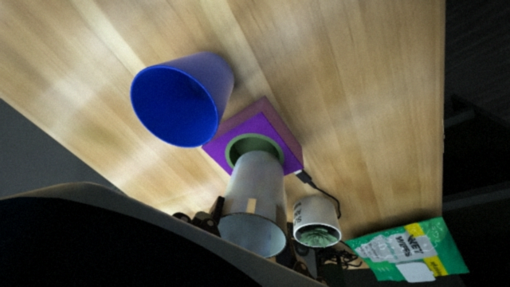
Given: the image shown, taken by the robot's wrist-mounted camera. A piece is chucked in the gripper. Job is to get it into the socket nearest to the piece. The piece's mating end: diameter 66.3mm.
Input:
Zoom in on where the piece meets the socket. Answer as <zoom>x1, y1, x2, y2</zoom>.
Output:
<zoom>180, 120, 340, 280</zoom>
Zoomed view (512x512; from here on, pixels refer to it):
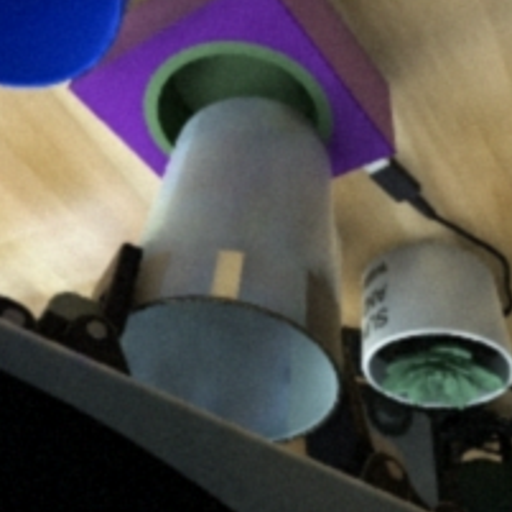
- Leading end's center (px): (253, 157)
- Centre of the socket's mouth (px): (236, 120)
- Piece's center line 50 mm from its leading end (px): (238, 248)
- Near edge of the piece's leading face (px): (265, 96)
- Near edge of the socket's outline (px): (247, 55)
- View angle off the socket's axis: 42°
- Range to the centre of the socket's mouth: 24.6 cm
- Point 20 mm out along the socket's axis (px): (229, 155)
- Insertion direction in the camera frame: [0.13, -0.59, 0.79]
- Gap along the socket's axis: 3 mm
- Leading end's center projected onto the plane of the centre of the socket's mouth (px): (254, 151)
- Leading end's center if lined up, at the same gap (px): (235, 126)
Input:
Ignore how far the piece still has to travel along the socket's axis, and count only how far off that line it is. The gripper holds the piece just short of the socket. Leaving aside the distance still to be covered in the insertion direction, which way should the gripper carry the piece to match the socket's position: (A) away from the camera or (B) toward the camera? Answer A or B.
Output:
B
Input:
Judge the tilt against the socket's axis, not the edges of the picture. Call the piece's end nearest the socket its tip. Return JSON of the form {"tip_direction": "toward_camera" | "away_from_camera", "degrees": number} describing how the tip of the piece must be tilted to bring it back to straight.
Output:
{"tip_direction": "toward_camera", "degrees": 5}
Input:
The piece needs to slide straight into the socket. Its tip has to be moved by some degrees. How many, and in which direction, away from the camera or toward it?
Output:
5 degrees, toward the camera.
